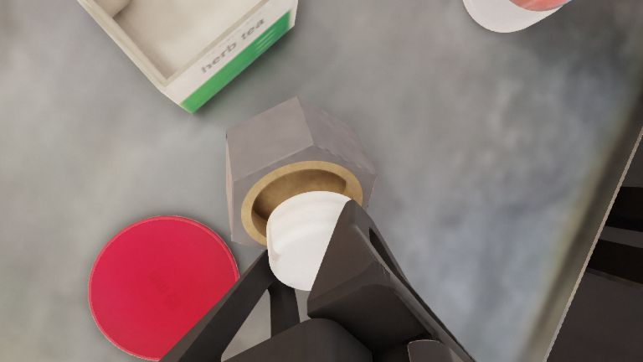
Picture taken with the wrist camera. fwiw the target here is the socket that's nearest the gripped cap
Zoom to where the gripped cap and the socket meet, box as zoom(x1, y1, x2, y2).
zoom(210, 90, 420, 300)
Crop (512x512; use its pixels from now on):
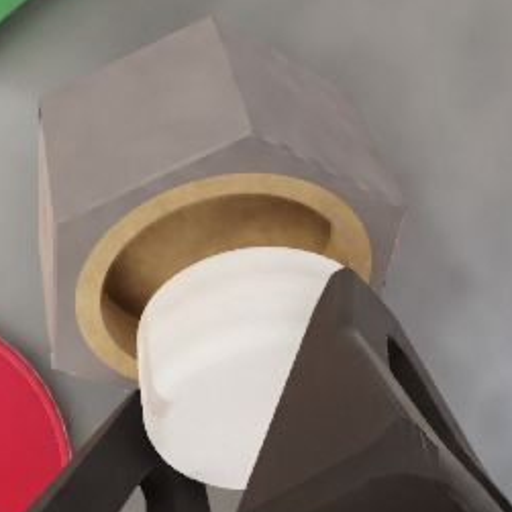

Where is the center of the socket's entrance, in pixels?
[227, 291]

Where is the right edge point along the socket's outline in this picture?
[348, 255]

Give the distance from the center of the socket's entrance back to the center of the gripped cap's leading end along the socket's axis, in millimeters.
11 mm

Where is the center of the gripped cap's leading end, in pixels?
[258, 330]

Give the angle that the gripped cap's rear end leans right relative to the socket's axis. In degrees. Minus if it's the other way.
-8

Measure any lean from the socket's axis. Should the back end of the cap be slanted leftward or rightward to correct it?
It should be slanted rightward.

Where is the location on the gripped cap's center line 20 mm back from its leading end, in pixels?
[269, 422]

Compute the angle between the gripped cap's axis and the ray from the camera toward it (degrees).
48 degrees

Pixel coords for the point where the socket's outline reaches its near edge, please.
[199, 199]

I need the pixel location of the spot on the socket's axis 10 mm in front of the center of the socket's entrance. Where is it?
[238, 331]

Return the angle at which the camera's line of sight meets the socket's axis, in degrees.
46 degrees

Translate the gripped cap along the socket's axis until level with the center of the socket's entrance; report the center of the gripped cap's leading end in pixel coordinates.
[245, 287]

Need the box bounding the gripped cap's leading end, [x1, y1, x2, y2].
[137, 242, 377, 406]

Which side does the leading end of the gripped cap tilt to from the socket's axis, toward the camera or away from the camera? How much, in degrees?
Away, 2 degrees

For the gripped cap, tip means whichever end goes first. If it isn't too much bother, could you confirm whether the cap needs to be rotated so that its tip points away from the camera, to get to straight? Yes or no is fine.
No
